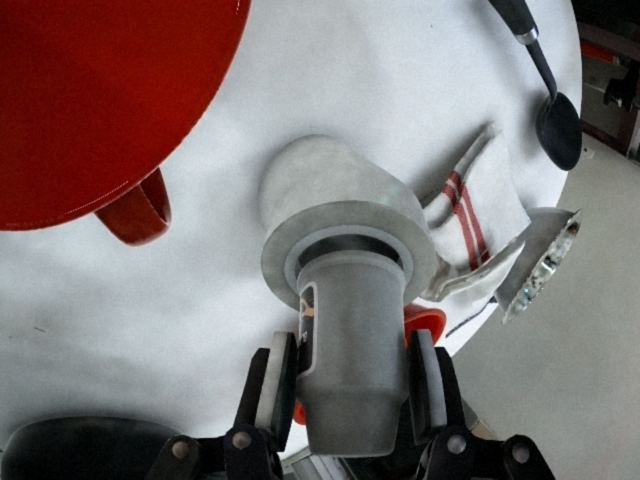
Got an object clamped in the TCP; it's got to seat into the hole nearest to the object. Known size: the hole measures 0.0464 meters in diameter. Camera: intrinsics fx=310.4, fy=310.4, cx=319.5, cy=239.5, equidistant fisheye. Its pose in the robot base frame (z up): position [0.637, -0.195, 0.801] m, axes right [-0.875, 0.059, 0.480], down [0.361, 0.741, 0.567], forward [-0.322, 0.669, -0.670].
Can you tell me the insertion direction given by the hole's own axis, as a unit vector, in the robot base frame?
[-0.52, 0.00, -0.86]
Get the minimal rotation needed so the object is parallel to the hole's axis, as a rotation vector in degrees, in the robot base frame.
[4, 0, -3]
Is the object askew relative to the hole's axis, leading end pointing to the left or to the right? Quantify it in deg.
0°
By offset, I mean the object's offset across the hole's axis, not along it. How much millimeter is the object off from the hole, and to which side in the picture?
0.8 mm to the right
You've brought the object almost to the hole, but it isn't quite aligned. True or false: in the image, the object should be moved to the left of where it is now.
True
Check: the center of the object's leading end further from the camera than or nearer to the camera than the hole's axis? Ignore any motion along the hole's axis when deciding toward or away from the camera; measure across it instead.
Further
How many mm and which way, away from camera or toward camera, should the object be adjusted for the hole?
2.6 mm toward the camera.
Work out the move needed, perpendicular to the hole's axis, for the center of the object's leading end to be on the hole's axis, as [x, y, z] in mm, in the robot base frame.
[0.8, -2.6, -0.5]
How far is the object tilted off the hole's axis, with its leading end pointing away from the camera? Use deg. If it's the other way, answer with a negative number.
-5
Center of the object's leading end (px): (351, 282)
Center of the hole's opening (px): (349, 274)
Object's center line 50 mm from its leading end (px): (353, 398)
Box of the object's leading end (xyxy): [297, 247, 404, 308]
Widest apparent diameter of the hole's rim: 108 px
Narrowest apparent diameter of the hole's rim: 72 px
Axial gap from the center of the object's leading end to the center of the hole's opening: 2.2 mm
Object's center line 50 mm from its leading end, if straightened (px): (353, 395)
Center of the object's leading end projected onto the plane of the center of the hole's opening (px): (351, 278)
